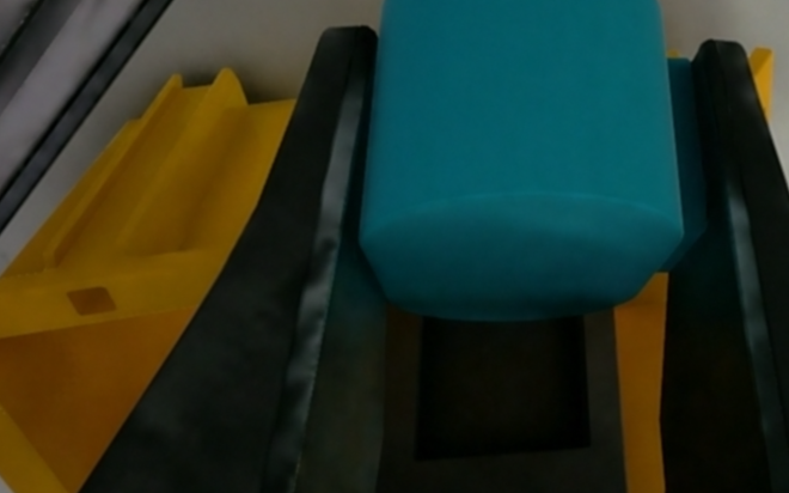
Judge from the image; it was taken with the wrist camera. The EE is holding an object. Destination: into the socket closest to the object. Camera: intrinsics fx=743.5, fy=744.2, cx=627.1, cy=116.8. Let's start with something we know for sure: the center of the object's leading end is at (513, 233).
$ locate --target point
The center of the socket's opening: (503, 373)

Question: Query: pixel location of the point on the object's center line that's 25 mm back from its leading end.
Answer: (519, 185)

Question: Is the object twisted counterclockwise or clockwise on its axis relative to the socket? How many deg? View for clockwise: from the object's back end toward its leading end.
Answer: 1° clockwise

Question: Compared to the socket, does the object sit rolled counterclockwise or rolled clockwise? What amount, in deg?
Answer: 1° clockwise

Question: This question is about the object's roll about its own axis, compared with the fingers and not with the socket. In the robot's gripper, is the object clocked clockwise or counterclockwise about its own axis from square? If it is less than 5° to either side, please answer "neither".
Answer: neither

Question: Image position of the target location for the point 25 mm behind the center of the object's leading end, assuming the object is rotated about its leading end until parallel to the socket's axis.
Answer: (521, 178)

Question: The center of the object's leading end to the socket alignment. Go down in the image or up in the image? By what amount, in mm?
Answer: 13.1 mm down

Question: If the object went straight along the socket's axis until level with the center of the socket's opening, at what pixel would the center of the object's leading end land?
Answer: (500, 320)

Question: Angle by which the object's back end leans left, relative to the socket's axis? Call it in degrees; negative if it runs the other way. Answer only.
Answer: 1

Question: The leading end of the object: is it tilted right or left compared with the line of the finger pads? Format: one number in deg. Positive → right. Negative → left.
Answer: -1

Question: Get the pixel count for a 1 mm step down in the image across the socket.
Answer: 4.1

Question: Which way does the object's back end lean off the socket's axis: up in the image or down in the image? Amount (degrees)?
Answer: 3° down
